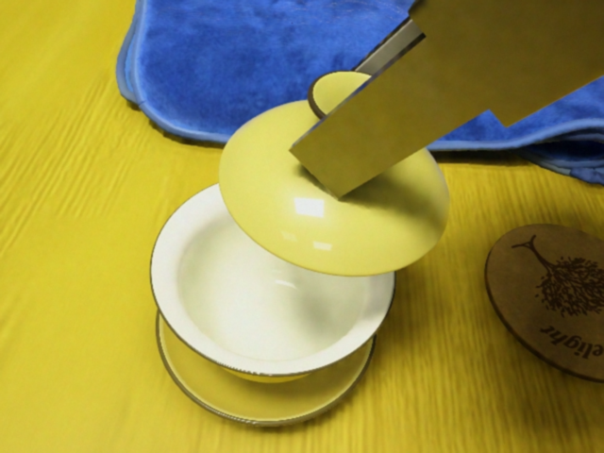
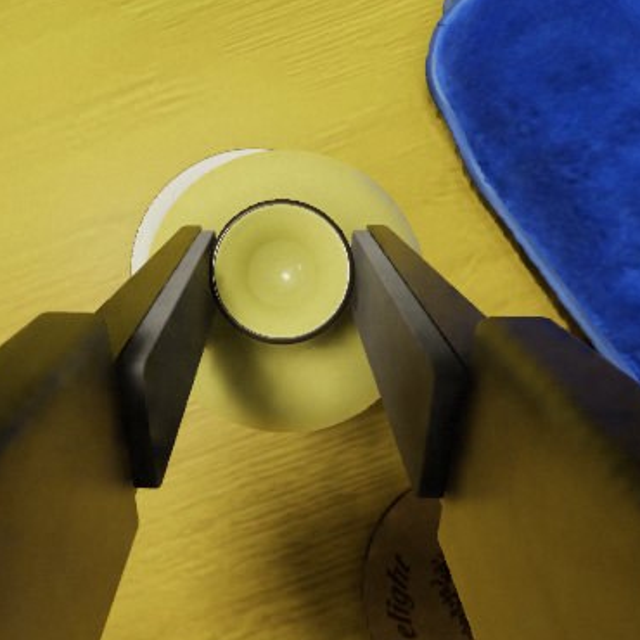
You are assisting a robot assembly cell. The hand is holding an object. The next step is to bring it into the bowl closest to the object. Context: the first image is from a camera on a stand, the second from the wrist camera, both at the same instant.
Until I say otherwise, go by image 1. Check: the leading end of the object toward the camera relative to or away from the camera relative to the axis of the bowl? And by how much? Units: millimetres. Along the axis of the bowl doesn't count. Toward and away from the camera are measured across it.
Away, 7.9 mm
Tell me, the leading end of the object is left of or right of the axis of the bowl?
Right
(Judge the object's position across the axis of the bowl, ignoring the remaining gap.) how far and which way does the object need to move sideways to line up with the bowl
16.4 mm left
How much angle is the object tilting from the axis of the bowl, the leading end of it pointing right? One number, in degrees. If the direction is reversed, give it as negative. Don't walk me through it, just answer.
-3
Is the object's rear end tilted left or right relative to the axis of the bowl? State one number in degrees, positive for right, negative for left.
3
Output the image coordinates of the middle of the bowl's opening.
[276, 258]
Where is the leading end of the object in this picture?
[335, 180]
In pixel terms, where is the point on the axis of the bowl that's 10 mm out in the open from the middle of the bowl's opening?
[277, 241]
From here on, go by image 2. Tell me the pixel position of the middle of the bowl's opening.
[250, 260]
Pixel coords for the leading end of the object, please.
[282, 282]
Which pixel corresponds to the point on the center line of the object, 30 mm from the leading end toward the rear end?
[281, 270]
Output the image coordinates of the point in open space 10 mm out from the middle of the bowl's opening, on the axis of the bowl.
[247, 254]
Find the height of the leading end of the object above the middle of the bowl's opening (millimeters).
36.7 mm
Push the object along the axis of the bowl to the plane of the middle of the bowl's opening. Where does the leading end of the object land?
[284, 296]
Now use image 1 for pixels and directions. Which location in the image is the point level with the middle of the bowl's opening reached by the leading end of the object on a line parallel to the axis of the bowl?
[321, 248]
